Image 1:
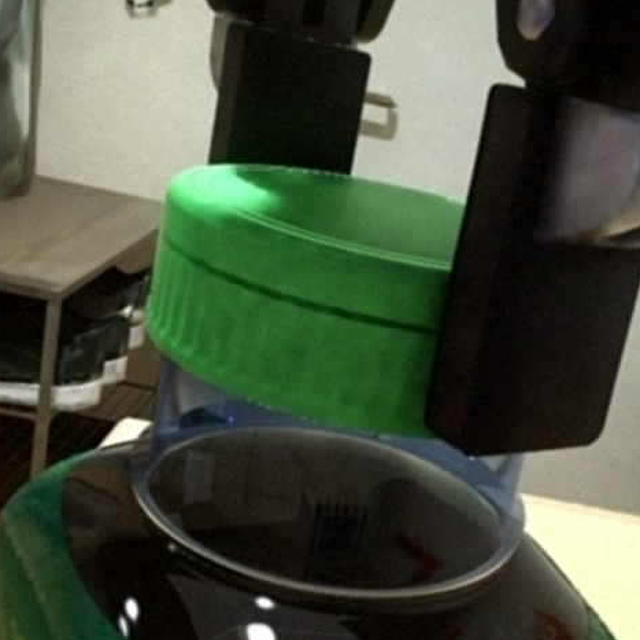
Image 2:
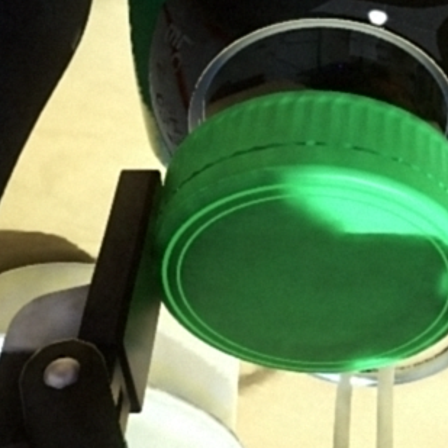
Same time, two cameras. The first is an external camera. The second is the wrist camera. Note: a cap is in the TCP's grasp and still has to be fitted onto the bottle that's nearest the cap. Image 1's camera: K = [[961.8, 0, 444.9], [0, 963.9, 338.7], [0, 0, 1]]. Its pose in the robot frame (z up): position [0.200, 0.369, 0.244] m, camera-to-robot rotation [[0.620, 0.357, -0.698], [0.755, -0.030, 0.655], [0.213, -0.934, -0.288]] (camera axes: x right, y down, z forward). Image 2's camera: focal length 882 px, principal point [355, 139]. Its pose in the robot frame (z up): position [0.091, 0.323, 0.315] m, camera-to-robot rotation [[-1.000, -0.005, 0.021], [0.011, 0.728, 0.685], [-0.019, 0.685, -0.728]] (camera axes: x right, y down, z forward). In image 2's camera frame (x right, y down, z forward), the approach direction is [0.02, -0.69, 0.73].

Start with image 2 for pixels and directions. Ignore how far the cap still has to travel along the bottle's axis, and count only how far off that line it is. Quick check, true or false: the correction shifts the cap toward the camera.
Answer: True
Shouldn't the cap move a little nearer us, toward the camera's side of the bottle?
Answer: Yes
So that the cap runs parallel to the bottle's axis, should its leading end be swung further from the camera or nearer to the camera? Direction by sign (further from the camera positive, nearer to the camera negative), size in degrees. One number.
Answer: 0
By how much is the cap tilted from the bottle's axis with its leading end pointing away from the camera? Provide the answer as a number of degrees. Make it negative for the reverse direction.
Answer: 0
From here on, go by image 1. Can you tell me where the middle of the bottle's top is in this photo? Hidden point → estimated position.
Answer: [335, 468]
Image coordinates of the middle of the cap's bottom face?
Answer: [366, 347]
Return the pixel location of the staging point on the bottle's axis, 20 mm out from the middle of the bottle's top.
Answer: [361, 337]
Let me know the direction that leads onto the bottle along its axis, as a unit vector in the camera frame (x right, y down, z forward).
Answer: [-0.21, 0.93, 0.29]
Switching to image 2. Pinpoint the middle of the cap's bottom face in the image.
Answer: [320, 208]
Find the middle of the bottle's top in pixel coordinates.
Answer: [325, 137]
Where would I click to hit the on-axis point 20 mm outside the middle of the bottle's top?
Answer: [320, 210]
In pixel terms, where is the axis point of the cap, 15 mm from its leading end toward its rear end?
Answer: [316, 271]
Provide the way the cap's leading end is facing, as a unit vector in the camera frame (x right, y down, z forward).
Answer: [0.02, -0.69, 0.73]
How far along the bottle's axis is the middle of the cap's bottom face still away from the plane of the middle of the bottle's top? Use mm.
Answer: 18.6 mm
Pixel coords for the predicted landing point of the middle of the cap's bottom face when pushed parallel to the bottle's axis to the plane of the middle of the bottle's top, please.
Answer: [324, 140]
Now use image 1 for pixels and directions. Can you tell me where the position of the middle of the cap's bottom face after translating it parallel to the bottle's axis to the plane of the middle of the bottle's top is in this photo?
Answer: [342, 468]
